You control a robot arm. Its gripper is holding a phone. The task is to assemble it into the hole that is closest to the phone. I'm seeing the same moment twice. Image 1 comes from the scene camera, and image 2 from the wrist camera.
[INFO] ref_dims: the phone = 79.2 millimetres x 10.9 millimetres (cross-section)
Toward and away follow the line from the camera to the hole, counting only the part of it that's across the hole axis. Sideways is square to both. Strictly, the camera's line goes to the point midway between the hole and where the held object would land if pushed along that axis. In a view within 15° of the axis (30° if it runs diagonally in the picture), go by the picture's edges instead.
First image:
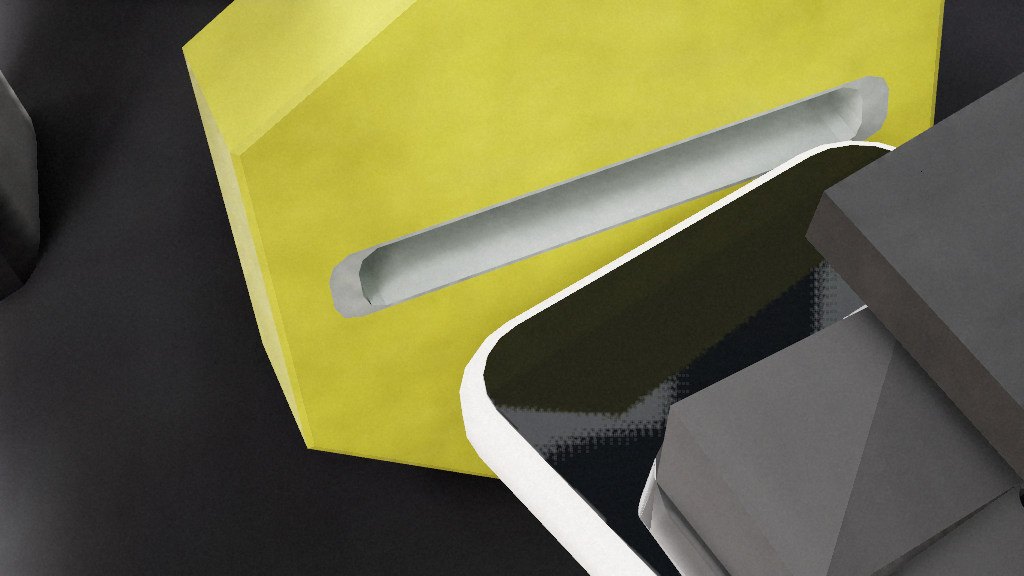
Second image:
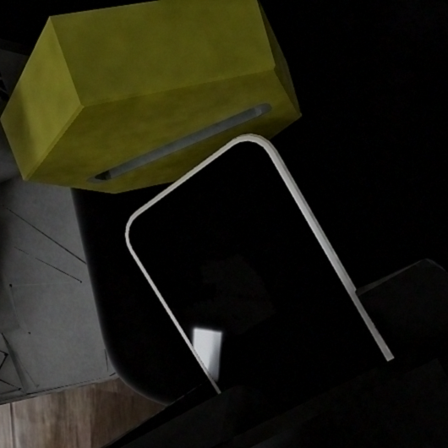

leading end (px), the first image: (655, 253)
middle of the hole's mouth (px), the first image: (618, 194)
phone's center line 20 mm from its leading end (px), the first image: (747, 334)
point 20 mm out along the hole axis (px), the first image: (677, 283)
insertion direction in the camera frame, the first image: [-0.37, -0.65, 0.66]
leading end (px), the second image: (184, 177)
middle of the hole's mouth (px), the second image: (174, 146)
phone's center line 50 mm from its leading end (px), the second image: (243, 276)
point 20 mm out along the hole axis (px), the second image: (189, 193)
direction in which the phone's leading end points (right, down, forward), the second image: [-0.51, -0.86, -0.08]
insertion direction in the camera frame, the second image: [-0.30, -0.94, -0.15]
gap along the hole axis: 13.0 mm
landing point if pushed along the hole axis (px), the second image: (174, 147)
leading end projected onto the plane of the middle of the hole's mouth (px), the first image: (617, 196)
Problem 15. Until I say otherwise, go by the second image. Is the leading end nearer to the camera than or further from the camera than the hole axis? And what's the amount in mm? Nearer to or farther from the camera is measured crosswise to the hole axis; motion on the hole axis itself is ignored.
further, 0.3 mm
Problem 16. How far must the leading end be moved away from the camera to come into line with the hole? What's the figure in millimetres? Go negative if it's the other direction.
-0.3
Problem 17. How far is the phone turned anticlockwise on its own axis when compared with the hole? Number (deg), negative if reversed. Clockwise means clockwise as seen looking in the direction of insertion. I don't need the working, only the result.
-1
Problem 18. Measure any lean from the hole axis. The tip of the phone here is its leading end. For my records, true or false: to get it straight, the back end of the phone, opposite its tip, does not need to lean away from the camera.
False
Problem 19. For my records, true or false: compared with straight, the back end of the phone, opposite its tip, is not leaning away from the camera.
True
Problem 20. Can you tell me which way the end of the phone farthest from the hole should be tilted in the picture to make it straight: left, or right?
Left
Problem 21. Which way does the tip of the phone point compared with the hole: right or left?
Left
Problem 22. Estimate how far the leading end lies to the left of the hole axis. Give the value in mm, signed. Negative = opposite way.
+0.1
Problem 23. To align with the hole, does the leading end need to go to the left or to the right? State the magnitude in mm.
right, 0.1 mm
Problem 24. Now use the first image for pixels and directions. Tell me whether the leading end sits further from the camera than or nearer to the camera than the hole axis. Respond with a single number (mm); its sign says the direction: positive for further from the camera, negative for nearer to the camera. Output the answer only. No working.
+0.2
